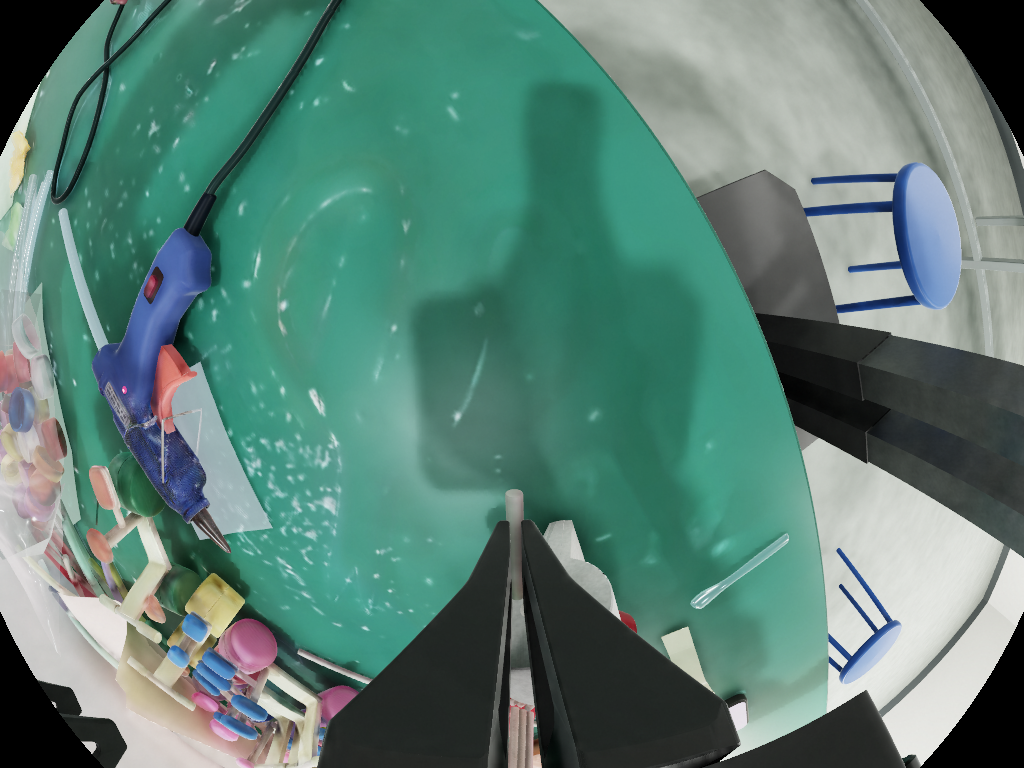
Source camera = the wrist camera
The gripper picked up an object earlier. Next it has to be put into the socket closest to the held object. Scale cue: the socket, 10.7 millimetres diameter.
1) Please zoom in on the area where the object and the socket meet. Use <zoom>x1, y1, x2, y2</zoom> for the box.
<zoom>440, 500, 600, 660</zoom>
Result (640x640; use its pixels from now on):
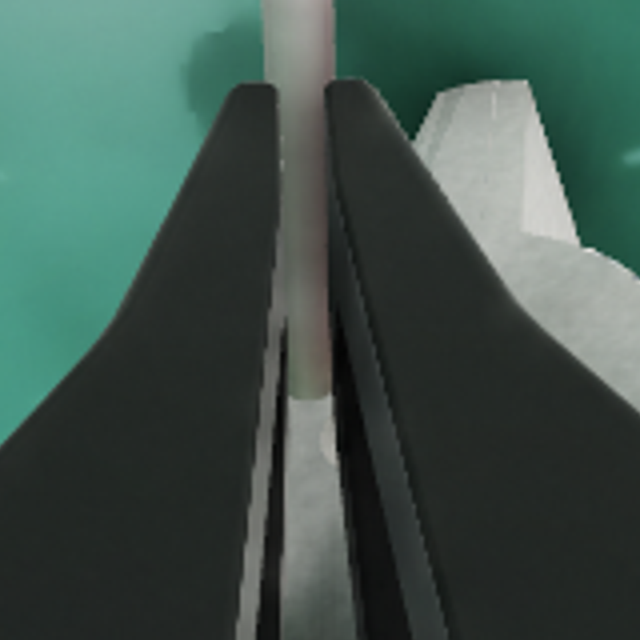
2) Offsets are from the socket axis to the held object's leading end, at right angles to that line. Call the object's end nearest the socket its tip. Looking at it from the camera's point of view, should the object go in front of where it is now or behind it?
behind
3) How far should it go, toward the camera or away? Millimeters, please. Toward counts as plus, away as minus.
-0.8 mm
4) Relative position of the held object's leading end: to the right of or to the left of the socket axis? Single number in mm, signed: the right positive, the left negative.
-4.0
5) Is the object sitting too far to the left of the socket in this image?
Yes
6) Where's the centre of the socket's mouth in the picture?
(384,426)
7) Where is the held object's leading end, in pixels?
(308,383)
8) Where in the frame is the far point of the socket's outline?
(365,387)
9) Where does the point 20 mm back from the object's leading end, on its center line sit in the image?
(302,184)
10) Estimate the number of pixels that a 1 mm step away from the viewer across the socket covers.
8.3
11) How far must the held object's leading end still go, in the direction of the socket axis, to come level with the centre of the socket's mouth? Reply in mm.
8.7 mm
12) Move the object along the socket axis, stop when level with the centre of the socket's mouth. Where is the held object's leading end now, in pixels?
(342,452)
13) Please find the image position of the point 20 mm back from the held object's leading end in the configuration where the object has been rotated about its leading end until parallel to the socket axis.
(220,196)
